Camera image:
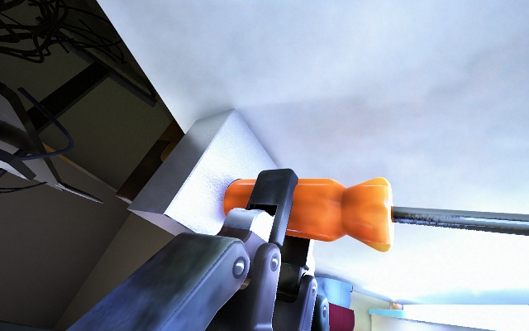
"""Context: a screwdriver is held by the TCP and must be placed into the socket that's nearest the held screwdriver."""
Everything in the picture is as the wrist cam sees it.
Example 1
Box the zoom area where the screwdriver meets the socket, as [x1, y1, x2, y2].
[190, 40, 450, 300]
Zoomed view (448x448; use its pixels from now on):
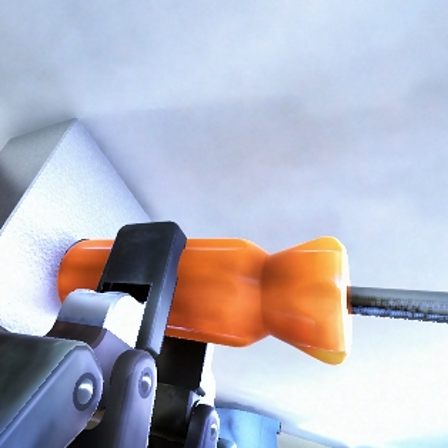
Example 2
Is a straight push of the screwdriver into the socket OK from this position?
Not yet. Move the screwdriver 6 mm farther from the camera. Then push it straight in.
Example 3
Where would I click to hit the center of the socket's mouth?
(86, 278)
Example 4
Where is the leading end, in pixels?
(81, 279)
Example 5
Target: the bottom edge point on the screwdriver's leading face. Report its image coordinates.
(77, 315)
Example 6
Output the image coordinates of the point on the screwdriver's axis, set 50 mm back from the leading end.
(202, 288)
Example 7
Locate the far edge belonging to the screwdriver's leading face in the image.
(103, 280)
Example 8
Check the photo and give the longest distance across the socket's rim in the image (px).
80 px
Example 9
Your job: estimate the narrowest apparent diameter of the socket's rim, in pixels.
53 px
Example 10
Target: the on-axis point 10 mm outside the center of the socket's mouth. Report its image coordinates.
(105, 279)
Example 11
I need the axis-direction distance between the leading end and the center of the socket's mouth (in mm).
3 mm
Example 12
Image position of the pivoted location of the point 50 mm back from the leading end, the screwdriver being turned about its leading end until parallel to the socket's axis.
(202, 286)
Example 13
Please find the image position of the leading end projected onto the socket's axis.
(92, 278)
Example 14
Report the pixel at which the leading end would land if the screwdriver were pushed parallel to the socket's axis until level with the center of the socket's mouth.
(75, 278)
